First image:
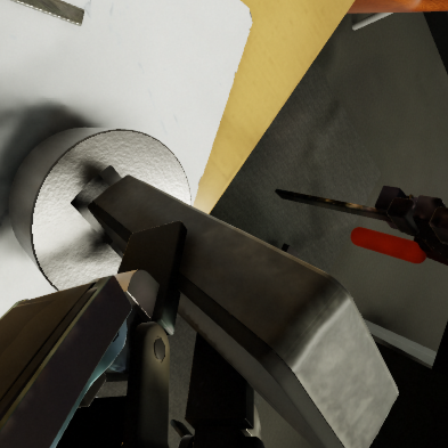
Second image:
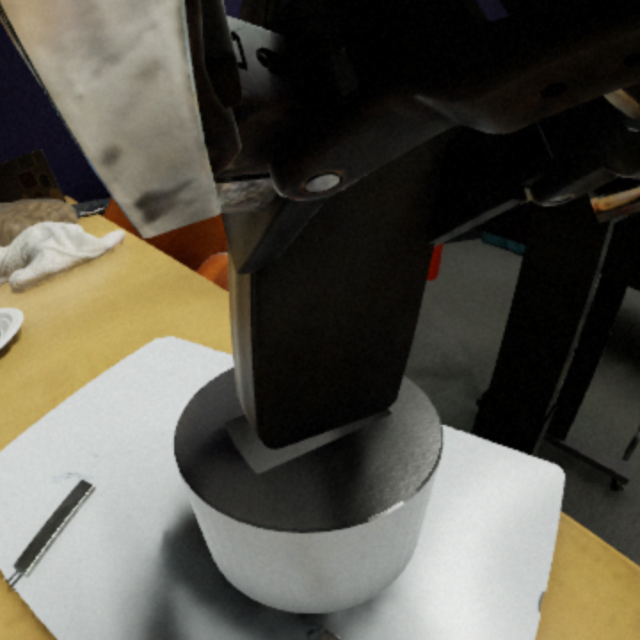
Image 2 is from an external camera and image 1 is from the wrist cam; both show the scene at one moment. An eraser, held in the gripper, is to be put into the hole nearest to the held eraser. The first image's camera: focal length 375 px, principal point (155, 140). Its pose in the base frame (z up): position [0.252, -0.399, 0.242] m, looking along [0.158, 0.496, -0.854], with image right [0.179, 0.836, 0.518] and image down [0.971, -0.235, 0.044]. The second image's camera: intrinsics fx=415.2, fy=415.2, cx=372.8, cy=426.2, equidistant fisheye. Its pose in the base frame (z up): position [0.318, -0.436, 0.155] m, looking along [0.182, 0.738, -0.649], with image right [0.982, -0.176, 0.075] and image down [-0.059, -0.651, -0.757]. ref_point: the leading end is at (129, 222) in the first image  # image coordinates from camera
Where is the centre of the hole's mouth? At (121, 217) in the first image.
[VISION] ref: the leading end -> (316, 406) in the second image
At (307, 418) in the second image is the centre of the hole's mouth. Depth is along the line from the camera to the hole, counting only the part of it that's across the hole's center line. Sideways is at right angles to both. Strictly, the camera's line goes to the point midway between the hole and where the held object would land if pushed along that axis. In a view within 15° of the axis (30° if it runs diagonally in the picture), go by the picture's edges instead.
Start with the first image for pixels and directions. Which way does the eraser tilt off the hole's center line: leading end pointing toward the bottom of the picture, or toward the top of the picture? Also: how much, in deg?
up, 5°
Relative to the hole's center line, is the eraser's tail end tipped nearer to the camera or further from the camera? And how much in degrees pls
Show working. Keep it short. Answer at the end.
Leading end at (129, 222)
50 mm back along its center line: (177, 258)
If it were straight, that would be at (183, 249)
The difference has a component of 1.8 px nearer to the camera
At about 1.85 px/mm, that's 1.8 / 1.85 = 1.0 mm
Its tail end leans asin(1.0 / 50) = 1° that way, so its leading end points further from the camera
Final answer: nearer, 1°
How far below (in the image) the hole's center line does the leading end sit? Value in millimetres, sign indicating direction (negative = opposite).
+0.1
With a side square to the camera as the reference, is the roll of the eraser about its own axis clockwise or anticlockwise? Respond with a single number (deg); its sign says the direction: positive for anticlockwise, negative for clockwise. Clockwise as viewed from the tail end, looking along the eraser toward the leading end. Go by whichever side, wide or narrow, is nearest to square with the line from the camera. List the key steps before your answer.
Across its leading end, its midline runs from (110, 238) to (147, 206)
Square to the camera, that would run from (114, 242) to (144, 202)
So it's rolled about 14° clockwise
Final answer: -14
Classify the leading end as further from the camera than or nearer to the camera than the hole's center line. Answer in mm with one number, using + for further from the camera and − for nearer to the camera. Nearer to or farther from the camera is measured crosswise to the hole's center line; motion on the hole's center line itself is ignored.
+4.8
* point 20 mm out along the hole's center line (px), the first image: (139, 226)
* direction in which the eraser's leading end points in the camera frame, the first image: [-0.46, -0.12, 0.88]
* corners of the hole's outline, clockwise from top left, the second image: (220, 423), (347, 375), (394, 412), (256, 475)
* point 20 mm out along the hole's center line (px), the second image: (306, 369)
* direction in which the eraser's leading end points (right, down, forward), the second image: [-0.14, 0.71, 0.69]
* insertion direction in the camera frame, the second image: [-0.08, 0.76, 0.65]
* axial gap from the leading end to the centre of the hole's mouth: 2.0 mm
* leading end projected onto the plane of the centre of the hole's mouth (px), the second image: (316, 411)
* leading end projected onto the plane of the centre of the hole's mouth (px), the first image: (127, 221)
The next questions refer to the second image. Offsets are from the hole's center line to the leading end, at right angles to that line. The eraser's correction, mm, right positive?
-3.2 mm
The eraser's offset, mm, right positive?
3.2 mm
